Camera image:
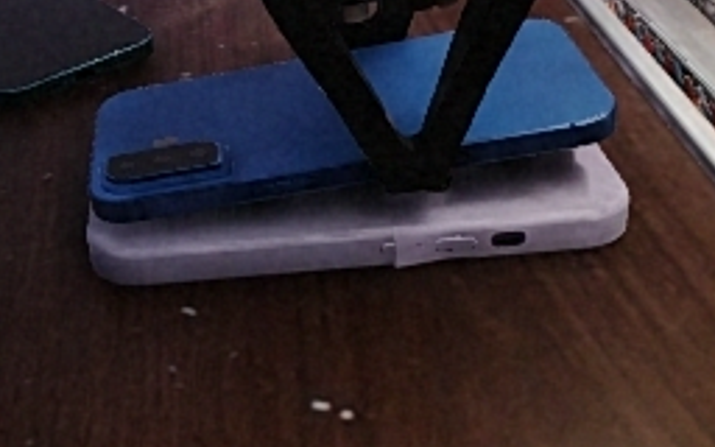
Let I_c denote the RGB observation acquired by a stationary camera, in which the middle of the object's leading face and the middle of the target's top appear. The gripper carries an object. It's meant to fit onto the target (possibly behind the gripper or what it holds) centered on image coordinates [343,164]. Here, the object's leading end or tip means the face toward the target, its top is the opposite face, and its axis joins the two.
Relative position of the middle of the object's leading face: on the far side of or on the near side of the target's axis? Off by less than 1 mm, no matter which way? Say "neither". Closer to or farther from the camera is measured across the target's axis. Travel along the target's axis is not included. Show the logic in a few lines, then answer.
Leading end at [338, 126], target at [343, 164]
Gap along the axis ≈ 10.3 mm
Pushed straight on, it lands at [339, 156]
Its miss has a component of 8.4 px to the far side
Scale that way ≈ 1.64 px/mm
Offset = 8.4 / 1.64 = 5.1 mm
=> Far side
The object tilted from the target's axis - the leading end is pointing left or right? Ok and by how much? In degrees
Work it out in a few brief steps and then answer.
Leading end at [338, 126]
10 mm back along its center line: [333, 96]
If it were straight, that would be at [337, 95]
The difference has a component of 3.6 px left
At about 3.45 px/mm, that's 3.6 / 3.45 = 1.0 mm
Its top leans asin(1.0 / 10) = 6° that way, so its leading end points right
=> 6 deg right
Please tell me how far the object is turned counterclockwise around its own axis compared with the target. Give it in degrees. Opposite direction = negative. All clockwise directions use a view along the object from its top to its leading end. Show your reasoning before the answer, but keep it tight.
Across its leading end, its midline runs from [97, 167] to [589, 82]
Matched to the target, that would run from [97, 170] to [588, 80]
So it's rolled about 1° clockwise
=> -1
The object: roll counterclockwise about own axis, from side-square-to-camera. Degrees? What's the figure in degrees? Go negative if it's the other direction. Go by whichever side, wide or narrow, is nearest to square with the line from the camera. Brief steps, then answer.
Across its leading end, its midline runs from [97, 167] to [589, 82]
Square to the camera, that would run from [98, 162] to [592, 87]
So it's rolled about 3° counterclockwise
=> +3
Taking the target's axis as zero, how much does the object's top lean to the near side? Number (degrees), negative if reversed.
+1
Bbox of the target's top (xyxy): [84, 88, 645, 255]
